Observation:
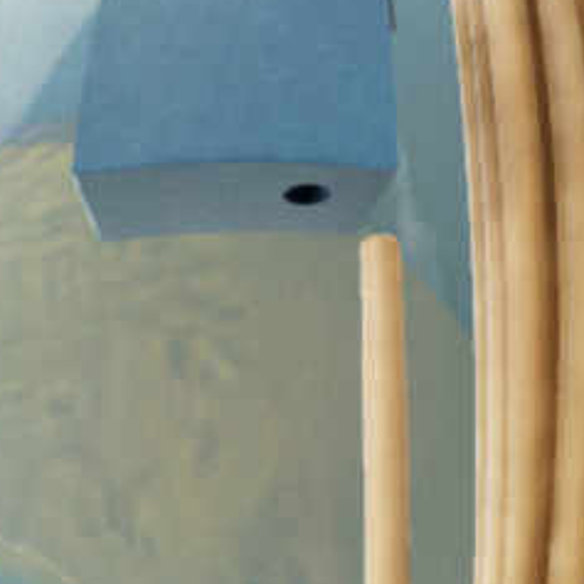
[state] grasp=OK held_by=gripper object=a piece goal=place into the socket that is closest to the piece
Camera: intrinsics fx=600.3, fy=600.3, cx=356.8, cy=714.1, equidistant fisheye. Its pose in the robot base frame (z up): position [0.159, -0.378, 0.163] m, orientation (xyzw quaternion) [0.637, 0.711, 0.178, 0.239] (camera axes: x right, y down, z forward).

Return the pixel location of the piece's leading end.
[380, 239]
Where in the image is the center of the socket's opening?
[307, 194]
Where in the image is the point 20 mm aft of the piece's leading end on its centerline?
[384, 370]
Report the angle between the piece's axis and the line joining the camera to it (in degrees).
65
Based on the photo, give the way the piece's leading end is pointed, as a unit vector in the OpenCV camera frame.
[-0.02, -0.93, -0.36]
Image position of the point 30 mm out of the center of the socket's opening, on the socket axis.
[310, 385]
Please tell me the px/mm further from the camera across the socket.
3.1
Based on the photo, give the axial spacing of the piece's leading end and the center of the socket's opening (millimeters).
8.3
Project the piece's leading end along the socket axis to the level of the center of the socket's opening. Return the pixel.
[378, 191]
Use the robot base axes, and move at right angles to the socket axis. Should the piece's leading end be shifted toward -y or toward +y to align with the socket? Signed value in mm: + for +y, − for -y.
-9.7
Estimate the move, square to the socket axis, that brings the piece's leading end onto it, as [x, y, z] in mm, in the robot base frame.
[1.1, -9.7, 0.7]
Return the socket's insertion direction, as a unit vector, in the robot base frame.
[-0.97, -0.12, -0.23]
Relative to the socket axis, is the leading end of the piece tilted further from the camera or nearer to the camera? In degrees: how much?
0 degrees
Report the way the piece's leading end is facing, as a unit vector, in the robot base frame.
[-0.97, -0.12, -0.23]
